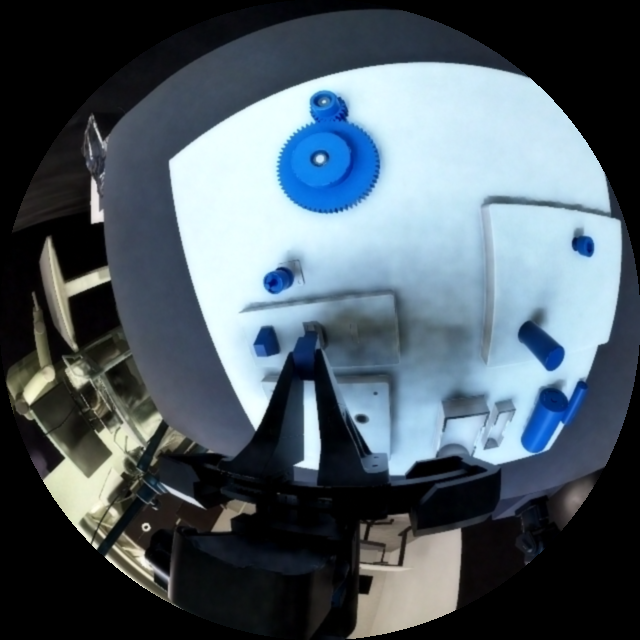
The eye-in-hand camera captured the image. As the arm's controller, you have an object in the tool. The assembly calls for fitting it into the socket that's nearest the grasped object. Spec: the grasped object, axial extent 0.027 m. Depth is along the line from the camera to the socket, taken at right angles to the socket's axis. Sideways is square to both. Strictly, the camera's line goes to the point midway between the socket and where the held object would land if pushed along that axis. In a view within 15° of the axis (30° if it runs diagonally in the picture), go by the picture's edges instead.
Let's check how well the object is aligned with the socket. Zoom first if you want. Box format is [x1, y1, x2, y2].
[270, 290, 370, 390]
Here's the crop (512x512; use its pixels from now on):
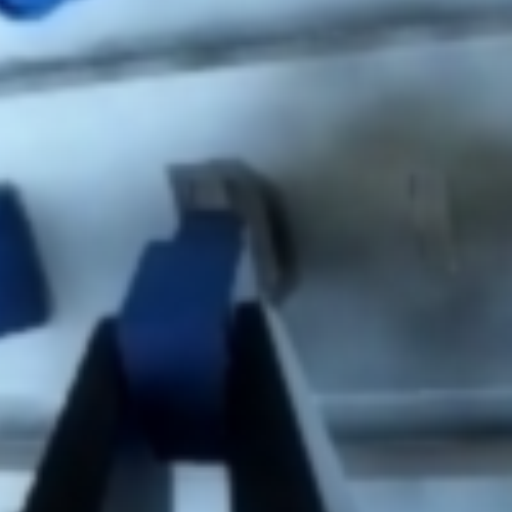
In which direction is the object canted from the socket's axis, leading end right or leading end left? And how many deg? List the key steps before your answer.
Leading end at (222,261)
20 mm back along its center line: (194,359)
If it were straight, that would be at (169,342)
The difference has a component of 29.8 px right
At about 8.66 px/mm, that's 29.8 / 8.66 = 3.4 mm
Its back end leans asin(3.4 / 20) = 10° that way, so its leading end points left
Answer: left, 10 degrees
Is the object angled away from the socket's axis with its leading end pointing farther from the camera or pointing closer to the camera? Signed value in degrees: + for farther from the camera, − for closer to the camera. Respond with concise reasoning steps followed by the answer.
Leading end at (222,261)
20 mm back along its center line: (194,359)
If it were straight, that would be at (169,342)
The difference has a component of 2.4 px farther from the camera
At about 6.73 px/mm, that's 2.4 / 6.73 = 0.4 mm
Its back end leans asin(0.4 / 20) = 1° that way, so its leading end points closer to the camera
Answer: -1
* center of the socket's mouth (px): (236,240)
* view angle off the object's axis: 36 degrees
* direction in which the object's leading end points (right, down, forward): [0.14, -0.48, 0.86]
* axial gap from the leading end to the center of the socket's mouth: 6.7 mm
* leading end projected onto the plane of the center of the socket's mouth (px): (237,238)
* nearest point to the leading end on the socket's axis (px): (221,263)
